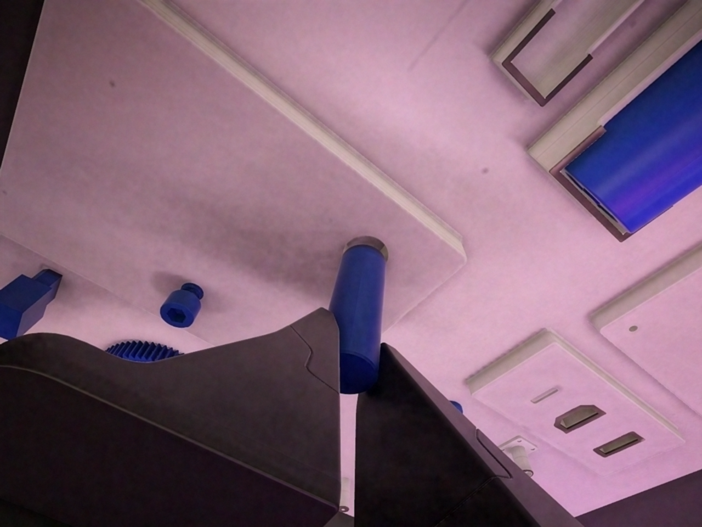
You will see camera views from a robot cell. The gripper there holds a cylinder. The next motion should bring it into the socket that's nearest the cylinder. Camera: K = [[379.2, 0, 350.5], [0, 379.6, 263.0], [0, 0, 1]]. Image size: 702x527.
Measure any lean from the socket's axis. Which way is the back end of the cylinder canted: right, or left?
It's canted left.
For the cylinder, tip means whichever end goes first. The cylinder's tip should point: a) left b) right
a
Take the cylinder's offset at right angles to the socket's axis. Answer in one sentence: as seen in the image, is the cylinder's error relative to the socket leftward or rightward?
Its error is leftward.
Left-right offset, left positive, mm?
0.6 mm
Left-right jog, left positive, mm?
-0.6 mm
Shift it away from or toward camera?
Away
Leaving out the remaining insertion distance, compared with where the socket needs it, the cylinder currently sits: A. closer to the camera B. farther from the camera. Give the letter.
A
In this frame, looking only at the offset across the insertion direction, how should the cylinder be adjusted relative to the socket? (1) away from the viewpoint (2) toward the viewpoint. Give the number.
1
